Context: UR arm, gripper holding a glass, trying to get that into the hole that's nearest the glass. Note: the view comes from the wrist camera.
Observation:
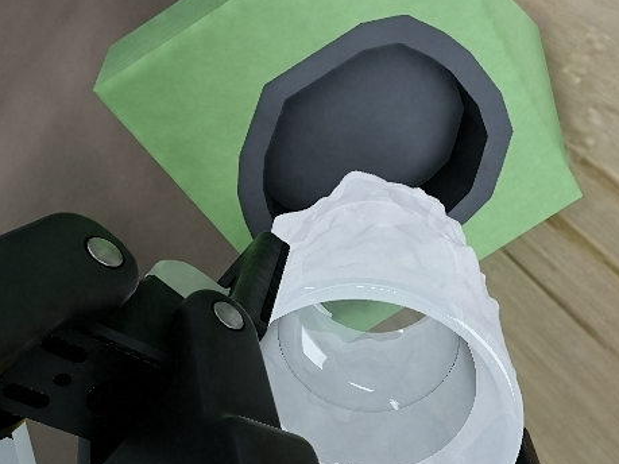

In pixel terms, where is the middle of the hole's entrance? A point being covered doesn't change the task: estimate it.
[372, 159]
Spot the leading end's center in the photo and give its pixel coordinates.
[364, 266]
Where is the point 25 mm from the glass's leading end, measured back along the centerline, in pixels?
[357, 323]
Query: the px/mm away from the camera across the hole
3.4
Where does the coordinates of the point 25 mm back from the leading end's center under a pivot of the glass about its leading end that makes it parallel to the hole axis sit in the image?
[387, 332]
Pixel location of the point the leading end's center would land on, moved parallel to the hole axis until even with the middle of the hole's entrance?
[358, 249]
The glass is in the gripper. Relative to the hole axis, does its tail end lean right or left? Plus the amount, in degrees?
12 degrees left
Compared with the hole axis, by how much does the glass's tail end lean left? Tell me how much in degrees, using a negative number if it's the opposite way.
12
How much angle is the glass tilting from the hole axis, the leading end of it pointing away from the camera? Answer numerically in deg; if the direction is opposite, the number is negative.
12
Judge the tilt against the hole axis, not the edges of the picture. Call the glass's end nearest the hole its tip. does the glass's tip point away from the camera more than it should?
yes
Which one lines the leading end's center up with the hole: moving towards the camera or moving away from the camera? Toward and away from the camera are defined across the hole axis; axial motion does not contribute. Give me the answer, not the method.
towards
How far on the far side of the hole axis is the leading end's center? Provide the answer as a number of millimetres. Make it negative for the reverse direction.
24.8
